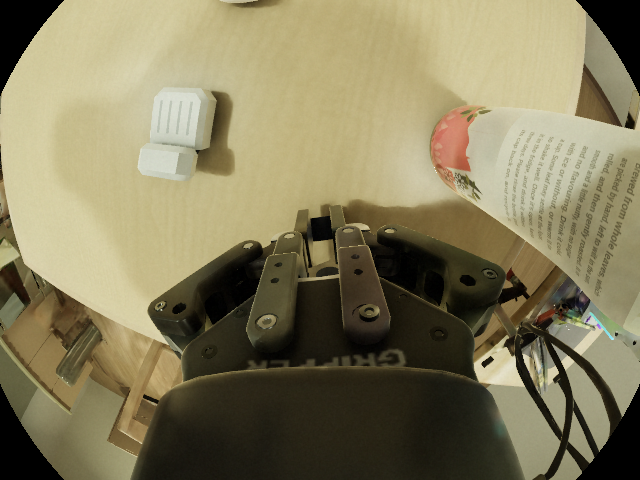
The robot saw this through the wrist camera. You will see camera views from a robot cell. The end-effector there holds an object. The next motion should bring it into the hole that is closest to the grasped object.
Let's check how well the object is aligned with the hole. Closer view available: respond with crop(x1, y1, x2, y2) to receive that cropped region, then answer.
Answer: crop(270, 200, 370, 300)
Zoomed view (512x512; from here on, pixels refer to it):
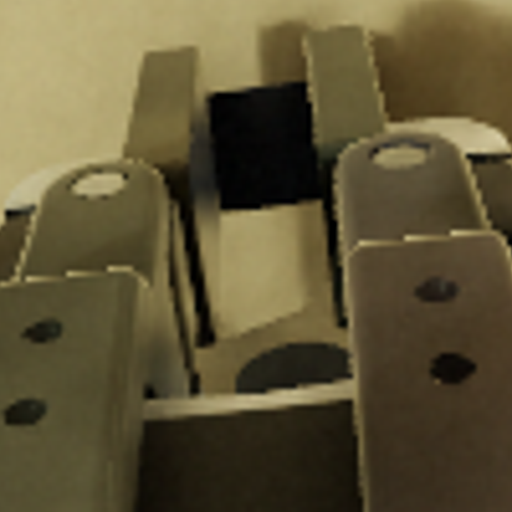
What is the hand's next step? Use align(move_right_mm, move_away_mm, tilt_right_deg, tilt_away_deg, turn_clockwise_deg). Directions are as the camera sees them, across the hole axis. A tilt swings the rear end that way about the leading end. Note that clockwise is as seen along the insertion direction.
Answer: align(-0.3, -7.2, 0, -25, 0)
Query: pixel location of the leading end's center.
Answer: (277, 203)
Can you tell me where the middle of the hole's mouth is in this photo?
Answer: (299, 378)
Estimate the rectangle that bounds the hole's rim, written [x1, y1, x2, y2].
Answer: [235, 341, 363, 418]
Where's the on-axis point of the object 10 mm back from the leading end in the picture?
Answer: (266, 124)
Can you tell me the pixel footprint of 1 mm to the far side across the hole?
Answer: 4.5
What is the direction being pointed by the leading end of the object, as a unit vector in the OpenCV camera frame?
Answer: [0.14, 0.99, 0.05]
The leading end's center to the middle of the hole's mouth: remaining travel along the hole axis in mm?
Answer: 22.0 mm
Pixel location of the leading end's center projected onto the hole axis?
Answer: (278, 231)
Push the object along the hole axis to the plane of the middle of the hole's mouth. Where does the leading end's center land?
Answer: (297, 347)
